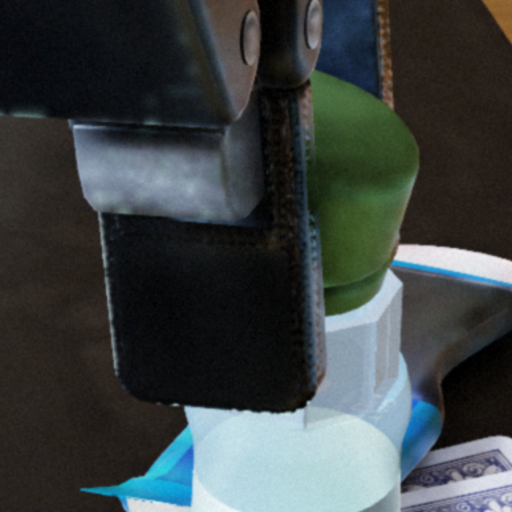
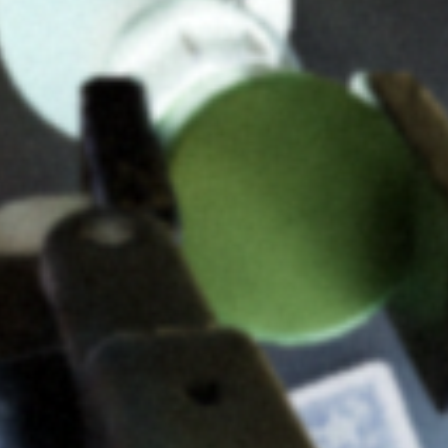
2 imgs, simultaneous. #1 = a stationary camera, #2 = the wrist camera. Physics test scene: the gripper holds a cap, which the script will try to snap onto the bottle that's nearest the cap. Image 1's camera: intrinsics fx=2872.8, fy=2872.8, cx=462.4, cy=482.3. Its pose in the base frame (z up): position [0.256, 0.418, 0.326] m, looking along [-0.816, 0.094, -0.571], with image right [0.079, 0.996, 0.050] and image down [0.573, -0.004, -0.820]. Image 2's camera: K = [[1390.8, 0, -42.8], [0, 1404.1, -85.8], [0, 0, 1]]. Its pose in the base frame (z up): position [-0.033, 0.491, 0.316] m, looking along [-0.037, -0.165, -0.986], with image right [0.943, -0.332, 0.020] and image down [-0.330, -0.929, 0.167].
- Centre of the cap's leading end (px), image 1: (263, 246)
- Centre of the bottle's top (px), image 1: (301, 283)
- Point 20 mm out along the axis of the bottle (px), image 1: (305, 122)
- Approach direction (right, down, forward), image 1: [-0.05, 0.82, 0.57]
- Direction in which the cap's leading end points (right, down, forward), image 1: [-0.27, 0.78, 0.56]
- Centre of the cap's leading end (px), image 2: (260, 187)
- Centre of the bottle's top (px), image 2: (227, 140)
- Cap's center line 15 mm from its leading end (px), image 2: (288, 208)
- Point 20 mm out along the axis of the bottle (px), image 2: (268, 204)
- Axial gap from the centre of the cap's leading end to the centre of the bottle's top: 5.5 mm
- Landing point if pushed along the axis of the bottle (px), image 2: (249, 170)
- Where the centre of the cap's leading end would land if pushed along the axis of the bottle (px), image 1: (262, 289)

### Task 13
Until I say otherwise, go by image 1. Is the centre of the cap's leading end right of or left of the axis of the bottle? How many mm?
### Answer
Left, 4.3 mm

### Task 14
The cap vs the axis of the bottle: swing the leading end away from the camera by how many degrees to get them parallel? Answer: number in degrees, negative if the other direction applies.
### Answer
-1

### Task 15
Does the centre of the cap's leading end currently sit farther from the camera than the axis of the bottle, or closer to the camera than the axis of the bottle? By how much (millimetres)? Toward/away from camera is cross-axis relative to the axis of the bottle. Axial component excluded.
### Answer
Closer, 1.5 mm

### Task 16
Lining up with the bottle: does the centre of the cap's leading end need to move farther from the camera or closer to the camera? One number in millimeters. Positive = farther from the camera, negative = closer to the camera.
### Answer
1.5

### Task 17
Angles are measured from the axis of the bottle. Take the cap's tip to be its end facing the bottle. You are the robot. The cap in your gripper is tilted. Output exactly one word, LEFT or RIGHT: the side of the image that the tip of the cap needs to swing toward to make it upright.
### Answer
RIGHT

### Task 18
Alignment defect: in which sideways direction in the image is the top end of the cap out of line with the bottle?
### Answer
Right
